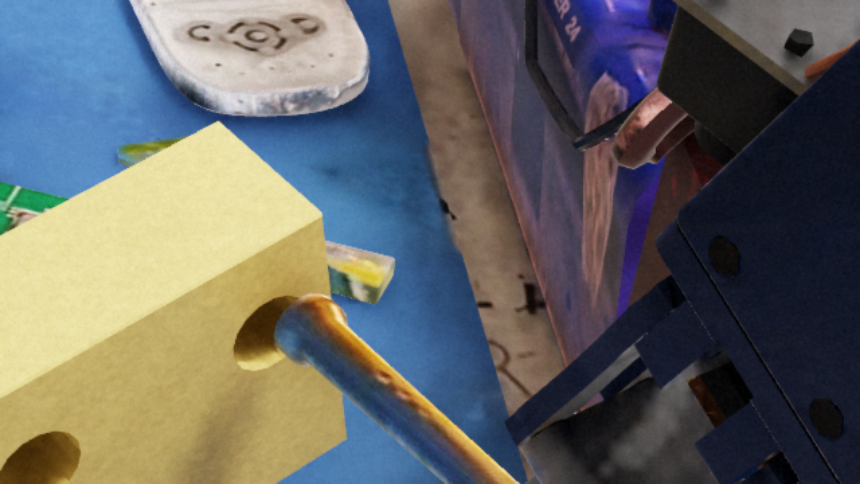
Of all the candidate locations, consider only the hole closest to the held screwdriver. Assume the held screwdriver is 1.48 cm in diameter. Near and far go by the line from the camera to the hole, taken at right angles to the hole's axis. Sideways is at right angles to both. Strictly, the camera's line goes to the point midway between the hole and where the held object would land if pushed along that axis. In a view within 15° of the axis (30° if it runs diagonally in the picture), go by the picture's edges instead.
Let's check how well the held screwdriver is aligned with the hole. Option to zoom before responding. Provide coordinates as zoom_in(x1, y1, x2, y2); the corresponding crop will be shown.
zoom_in(190, 180, 490, 480)
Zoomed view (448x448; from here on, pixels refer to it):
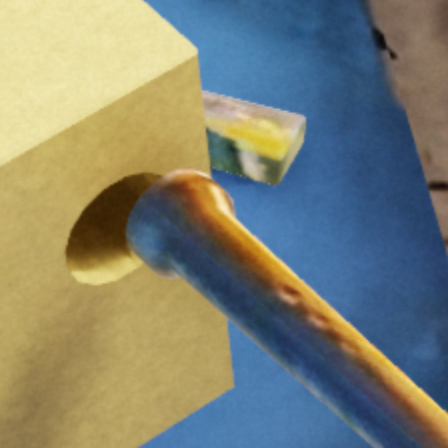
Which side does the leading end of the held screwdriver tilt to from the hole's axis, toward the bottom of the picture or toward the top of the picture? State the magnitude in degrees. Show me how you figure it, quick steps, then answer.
Leading end at (164, 208)
50 mm back along its center line: (391, 413)
If it were straight, that would be at (389, 423)
The difference has a component of 8.6 px toward the top of the picture
At about 7.77 px/mm, that's 8.6 / 7.77 = 1.1 mm
Its rear end leans asin(1.1 / 50) = 1° that way, so its leading end points toward the bottom of the picture
Final answer: down, 1°
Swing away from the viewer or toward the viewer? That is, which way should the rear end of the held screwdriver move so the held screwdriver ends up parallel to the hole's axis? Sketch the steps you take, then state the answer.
If it were straight, the held screwdriver would be seen about 54° from end-on
It's seen about 52° from end-on
Its rear end leans 54 - 52 = 2° toward the viewer, so its leading end points away from the viewer
Final answer: away
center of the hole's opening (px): (121, 228)
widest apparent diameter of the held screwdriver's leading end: 108 px
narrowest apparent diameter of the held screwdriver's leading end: 65 px
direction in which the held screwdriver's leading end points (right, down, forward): [-0.63, -0.50, 0.59]
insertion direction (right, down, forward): [-0.62, -0.53, 0.57]
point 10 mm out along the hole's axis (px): (162, 269)
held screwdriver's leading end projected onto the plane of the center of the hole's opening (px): (141, 187)
